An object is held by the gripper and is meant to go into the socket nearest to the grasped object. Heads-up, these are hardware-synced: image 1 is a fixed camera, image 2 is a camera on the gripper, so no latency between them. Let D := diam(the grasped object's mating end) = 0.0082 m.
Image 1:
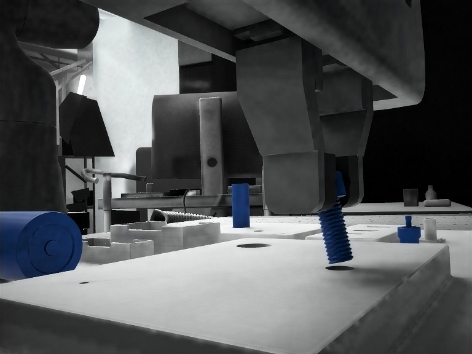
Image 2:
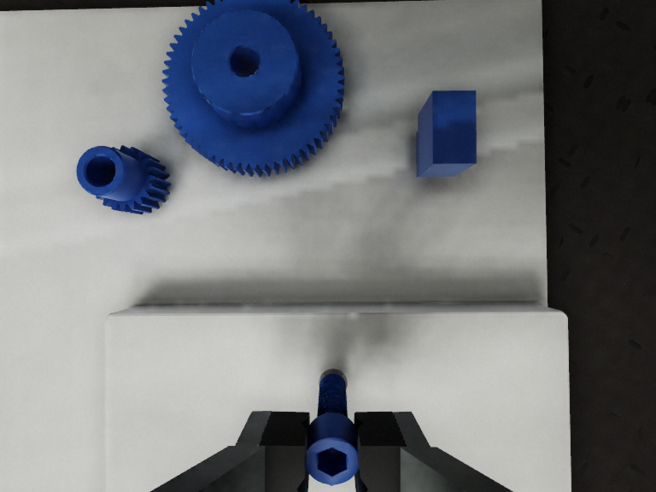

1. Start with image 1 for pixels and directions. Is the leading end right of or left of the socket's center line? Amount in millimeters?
Right, 0.5 mm
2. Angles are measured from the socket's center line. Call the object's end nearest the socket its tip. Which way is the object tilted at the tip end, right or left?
Right
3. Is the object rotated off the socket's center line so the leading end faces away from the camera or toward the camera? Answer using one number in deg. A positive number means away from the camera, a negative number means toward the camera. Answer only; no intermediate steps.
-4.2
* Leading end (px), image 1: (341, 261)
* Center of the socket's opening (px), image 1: (339, 267)
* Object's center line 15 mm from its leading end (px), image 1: (330, 215)
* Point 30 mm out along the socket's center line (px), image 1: (336, 174)
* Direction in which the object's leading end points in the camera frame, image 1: [0.19, 0.97, -0.15]
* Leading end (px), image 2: (332, 384)
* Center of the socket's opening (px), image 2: (333, 383)
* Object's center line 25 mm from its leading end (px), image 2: (332, 449)
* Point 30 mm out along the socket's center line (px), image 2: (332, 439)
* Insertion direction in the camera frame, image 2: [0.02, 0.01, 1.00]
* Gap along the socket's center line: 2.1 mm
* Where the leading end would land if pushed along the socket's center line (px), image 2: (332, 381)
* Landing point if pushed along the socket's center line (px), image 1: (341, 267)
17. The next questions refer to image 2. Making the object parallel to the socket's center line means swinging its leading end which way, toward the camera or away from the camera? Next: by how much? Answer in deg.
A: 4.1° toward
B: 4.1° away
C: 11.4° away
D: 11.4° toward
C
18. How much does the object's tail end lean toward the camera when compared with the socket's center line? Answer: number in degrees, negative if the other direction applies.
-11.4
